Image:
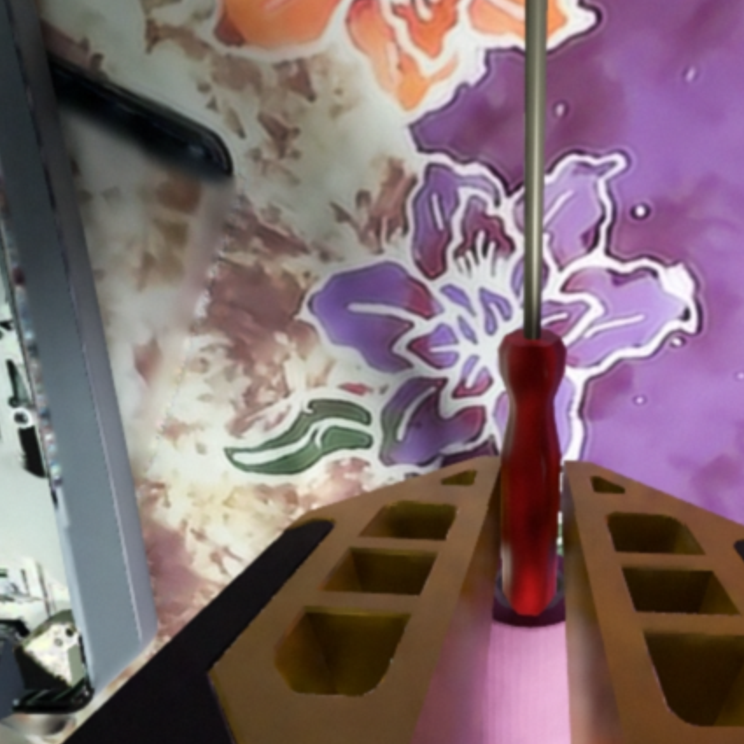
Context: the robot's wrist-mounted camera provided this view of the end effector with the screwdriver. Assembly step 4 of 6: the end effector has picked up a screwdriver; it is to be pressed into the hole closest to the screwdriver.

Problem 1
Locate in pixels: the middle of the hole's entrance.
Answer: (528, 583)
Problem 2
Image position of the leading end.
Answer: (529, 601)
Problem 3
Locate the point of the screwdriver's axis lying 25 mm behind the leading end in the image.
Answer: (530, 503)
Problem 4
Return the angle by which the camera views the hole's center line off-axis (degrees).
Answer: 54
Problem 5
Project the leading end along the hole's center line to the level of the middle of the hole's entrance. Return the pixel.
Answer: (528, 612)
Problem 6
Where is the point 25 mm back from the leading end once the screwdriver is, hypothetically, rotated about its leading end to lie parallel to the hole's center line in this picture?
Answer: (531, 489)
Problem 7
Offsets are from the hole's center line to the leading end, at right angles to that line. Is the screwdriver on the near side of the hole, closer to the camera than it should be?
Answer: Yes
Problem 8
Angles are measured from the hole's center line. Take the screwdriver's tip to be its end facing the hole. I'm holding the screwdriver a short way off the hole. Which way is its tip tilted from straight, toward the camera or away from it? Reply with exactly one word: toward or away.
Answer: away
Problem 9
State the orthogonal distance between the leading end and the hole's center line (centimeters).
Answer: 0.95
